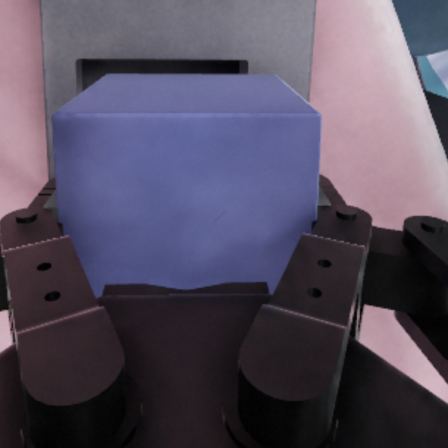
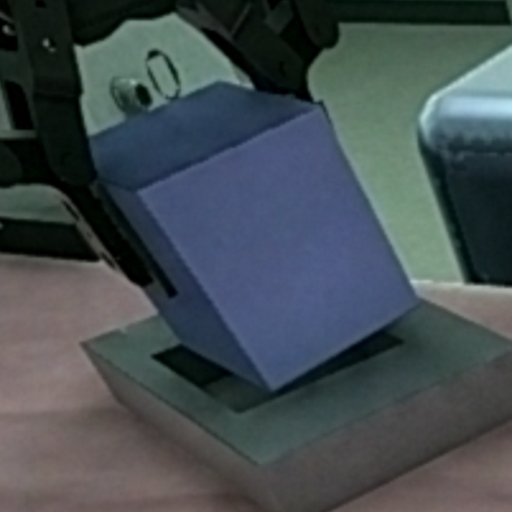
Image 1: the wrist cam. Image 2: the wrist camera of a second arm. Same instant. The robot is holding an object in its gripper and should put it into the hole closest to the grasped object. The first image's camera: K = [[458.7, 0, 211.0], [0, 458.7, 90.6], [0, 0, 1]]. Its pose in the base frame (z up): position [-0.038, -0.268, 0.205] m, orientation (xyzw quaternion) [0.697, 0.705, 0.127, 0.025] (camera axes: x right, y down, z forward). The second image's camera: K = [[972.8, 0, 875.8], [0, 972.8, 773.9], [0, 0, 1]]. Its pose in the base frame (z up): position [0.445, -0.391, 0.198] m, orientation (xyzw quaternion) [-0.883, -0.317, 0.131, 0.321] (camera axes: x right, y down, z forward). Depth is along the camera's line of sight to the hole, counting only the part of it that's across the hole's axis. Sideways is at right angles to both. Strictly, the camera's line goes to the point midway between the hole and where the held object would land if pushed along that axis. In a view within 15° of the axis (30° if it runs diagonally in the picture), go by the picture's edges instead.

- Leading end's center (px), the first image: (191, 161)
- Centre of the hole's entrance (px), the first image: (163, 146)
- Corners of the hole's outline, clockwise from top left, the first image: (75, 58), (248, 59), (241, 223), (81, 231)
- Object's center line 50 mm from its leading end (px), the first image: (189, 217)
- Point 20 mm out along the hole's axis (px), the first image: (166, 164)
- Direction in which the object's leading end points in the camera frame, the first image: [-0.03, -0.18, 0.98]
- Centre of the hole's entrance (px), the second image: (277, 349)
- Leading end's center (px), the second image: (301, 325)
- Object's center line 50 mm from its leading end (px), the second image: (215, 186)
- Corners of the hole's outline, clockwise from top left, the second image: (148, 355), (310, 293), (406, 342), (238, 414)
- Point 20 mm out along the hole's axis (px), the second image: (251, 296)
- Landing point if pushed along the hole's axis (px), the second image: (309, 341)
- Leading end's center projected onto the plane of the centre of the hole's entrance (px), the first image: (190, 155)
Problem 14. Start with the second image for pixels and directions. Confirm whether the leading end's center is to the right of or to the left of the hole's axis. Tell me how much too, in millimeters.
Right, 11.7 mm
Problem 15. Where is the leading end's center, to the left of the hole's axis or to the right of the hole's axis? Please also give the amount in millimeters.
Right, 11.7 mm
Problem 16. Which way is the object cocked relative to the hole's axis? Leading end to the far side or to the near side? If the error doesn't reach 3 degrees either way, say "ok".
ok
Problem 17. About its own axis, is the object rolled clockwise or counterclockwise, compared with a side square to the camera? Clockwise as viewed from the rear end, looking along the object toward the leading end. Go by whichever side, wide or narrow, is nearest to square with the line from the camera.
Counterclockwise
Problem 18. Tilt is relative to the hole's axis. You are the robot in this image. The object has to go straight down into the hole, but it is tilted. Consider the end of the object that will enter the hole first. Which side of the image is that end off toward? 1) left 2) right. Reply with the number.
2
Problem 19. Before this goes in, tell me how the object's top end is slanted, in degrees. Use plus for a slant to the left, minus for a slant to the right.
+7°
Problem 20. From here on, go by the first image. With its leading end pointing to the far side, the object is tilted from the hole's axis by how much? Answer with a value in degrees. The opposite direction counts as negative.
3
